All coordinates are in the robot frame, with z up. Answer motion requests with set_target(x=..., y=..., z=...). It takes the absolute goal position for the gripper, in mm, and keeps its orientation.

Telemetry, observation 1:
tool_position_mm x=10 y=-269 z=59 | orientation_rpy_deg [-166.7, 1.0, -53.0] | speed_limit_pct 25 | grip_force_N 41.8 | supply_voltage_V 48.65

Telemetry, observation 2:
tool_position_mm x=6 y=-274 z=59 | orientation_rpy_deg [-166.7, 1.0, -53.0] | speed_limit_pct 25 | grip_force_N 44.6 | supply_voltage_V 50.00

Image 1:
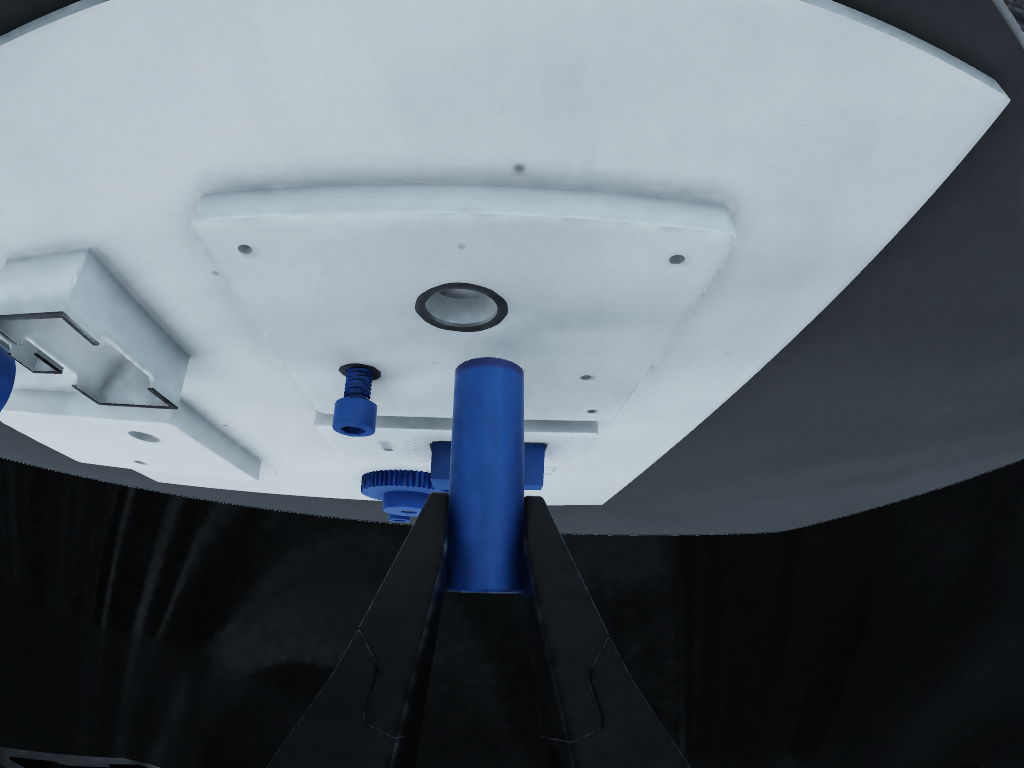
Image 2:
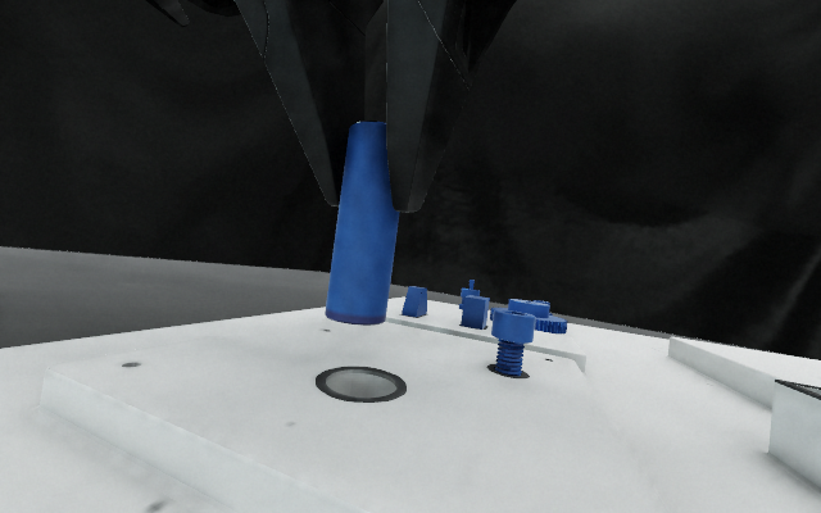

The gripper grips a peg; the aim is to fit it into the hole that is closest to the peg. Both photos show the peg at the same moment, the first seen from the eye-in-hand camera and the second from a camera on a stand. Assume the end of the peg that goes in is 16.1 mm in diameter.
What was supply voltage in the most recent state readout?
50.00 V
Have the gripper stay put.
set_target(x=6, y=-274, z=59)
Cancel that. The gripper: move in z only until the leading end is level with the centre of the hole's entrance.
set_target(x=6, y=-274, z=46)
